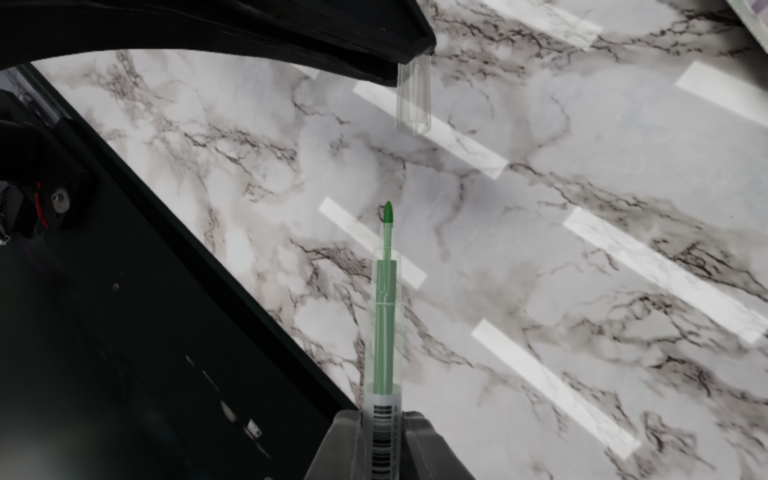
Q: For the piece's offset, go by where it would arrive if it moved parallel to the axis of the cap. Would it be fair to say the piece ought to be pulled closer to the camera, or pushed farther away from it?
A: pushed
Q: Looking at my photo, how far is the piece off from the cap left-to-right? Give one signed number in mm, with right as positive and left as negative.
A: -6 mm
